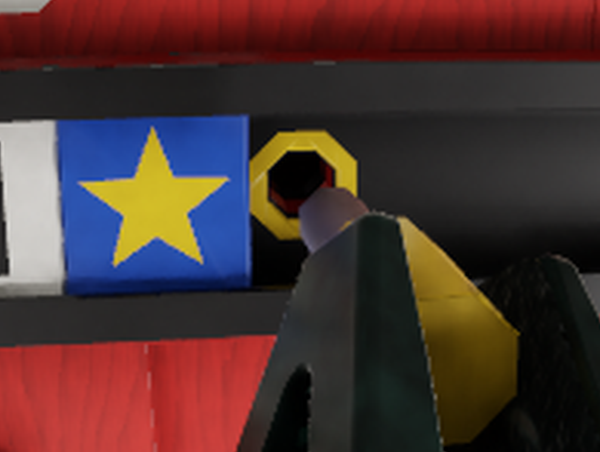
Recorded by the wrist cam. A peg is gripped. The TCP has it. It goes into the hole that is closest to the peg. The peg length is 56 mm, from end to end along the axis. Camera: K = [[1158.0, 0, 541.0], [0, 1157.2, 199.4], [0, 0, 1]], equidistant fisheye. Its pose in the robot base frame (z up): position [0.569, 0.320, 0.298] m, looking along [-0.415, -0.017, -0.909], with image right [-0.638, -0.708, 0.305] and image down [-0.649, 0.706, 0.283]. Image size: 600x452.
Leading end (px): (327, 212)
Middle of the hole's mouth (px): (301, 185)
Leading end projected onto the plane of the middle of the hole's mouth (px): (305, 162)
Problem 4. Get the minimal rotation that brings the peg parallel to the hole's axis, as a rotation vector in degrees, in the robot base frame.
[-3, 2, 0]
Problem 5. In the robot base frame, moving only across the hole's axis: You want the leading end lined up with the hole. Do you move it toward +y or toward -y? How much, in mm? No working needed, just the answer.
3.1 mm +y
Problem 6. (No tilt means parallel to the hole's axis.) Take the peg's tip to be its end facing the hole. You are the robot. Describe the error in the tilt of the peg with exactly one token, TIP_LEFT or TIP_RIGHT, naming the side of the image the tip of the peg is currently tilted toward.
TIP_LEFT
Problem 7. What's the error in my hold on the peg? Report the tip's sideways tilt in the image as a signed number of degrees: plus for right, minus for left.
-3°
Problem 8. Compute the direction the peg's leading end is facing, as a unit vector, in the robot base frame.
[0.03, 0.05, -1.00]
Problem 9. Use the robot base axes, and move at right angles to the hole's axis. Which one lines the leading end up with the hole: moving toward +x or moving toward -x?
-x
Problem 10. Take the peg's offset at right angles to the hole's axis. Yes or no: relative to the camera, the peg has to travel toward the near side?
No
